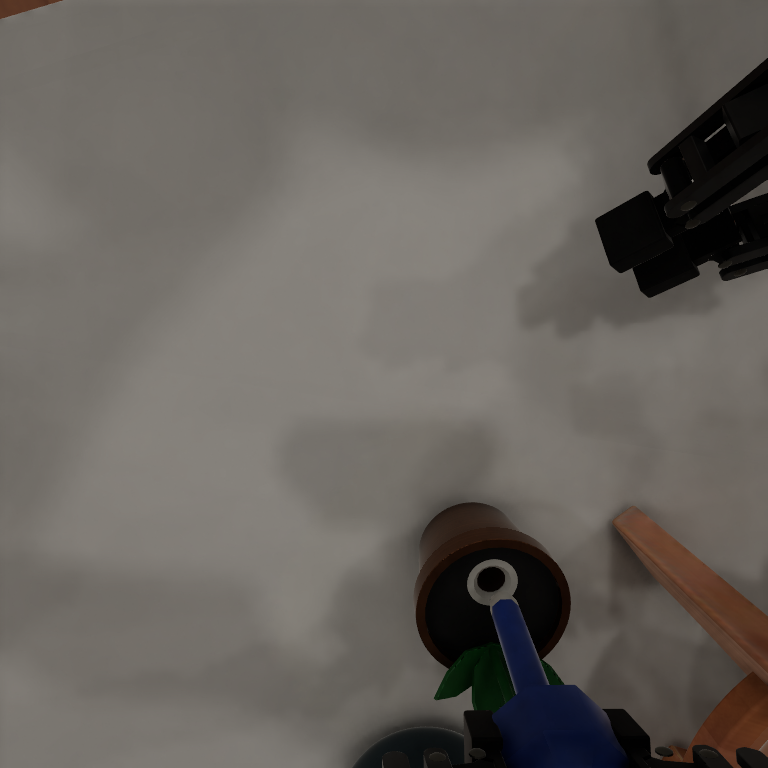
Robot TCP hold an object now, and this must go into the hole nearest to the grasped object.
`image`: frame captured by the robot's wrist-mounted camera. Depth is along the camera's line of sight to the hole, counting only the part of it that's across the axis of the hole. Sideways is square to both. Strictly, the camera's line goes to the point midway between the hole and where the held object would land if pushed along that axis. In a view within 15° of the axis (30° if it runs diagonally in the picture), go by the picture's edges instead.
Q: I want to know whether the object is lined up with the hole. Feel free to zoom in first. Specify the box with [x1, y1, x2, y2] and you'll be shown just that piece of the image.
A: [390, 480, 580, 670]
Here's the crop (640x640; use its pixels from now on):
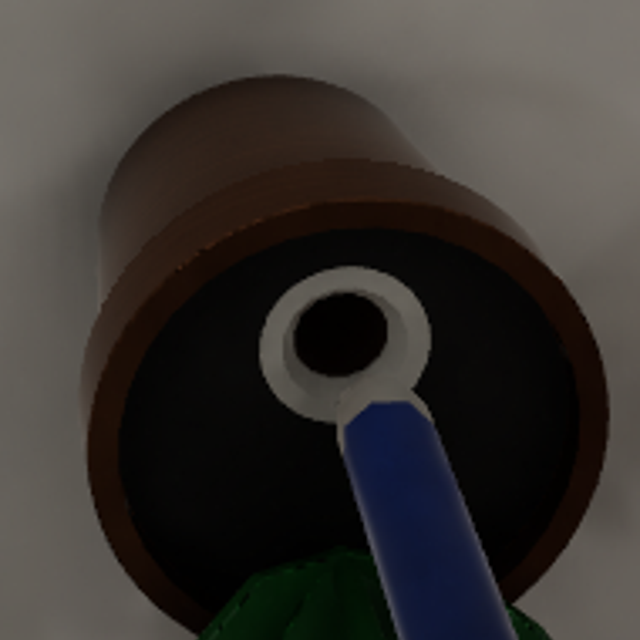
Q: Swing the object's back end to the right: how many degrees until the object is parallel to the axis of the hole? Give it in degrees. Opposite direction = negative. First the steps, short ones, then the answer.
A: Leading end at x=376, y=406
30 mm back along its center line: x=435, y=576
If it were straight, that would be at x=450, y=575
The difference has a component of 13.8 px to the left
At about 9.94 px/mm, that's 13.8 / 9.94 = 1.4 mm
Its back end leans asin(1.4 / 30) = 3° that way, so its leading end points to the right
Answer: 3
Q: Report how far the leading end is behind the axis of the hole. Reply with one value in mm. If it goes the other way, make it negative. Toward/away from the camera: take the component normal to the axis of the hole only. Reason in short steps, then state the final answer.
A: Leading end at x=376, y=406, hole at x=345, y=345
Gap along the axis ≈ 24.2 mm
Pushed straight in, it lands at x=328, y=297
Its miss has a component of 51.0 px toward the viewer
Scale that way ≈ 7.03 px/mm
Offset = 51.0 / 7.03 = 7.3 mm
Answer: -7.3
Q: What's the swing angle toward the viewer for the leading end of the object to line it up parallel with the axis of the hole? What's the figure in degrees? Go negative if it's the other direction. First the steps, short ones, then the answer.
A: If it were straight, the object would be seen about 35° from end-on
It's seen about 34° from end-on
Its back end leans 35 - 34 = 1° toward the viewer, so its leading end points away from the viewer
Answer: 1
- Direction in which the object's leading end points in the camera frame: [-0.01, -0.22, 0.97]
